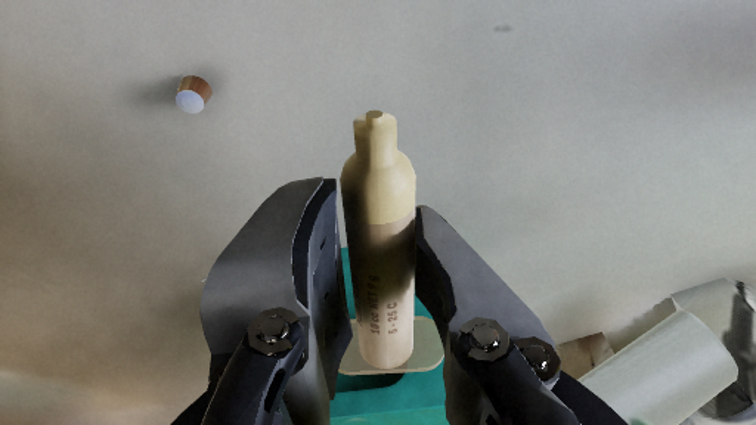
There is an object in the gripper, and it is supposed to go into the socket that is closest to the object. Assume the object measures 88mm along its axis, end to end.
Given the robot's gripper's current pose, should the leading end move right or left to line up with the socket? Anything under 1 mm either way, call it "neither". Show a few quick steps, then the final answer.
Leading end at [386, 346], socket at [347, 359]
Gap along the axis ≈ 5.5 mm
Pushed straight in, it lands at [388, 354]
Its miss has a component of 40.3 px right
Scale that way ≈ 2.88 px/mm
Offset = 40.3 / 2.88 = 14.0 mm
Answer: left
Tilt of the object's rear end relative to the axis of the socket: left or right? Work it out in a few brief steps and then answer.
Leading end at [386, 346]
50 mm back along its center line: [380, 240]
If it were straight, that would be at [358, 249]
The difference has a component of 24.3 px right
At about 3.7 px/mm, that's 24.3 / 3.7 = 6.6 mm
Its rear end leans asin(6.6 / 50) = 8° that way, so its leading end points left
Answer: right
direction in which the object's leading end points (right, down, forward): [0.04, 0.76, 0.65]
